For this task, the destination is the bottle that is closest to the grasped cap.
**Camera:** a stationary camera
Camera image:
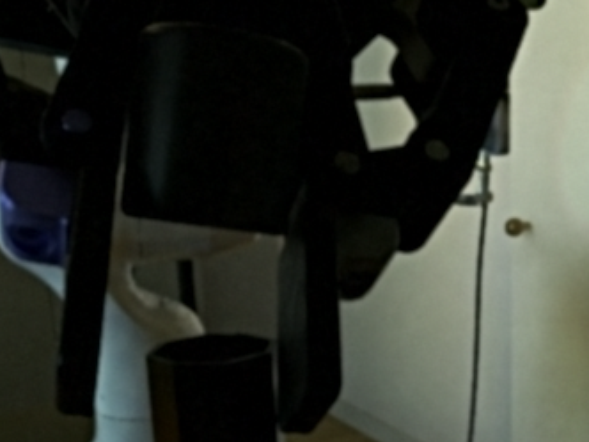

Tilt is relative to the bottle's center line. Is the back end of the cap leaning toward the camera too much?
No

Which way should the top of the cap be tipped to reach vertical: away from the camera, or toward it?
toward

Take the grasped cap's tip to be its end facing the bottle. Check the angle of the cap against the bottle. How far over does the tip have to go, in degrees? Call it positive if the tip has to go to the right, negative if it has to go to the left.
+11°

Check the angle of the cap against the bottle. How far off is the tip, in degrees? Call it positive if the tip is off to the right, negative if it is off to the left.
-11°

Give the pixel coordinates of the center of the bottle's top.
[213, 347]

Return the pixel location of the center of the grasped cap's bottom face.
[204, 226]

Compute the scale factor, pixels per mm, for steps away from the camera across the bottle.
1.2

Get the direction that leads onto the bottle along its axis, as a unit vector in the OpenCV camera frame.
[0.05, 0.97, 0.22]

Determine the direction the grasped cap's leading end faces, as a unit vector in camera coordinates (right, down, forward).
[-0.13, 0.99, 0.11]

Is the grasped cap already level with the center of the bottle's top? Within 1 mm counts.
no

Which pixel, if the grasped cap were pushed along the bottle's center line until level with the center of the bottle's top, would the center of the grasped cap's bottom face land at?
[213, 347]
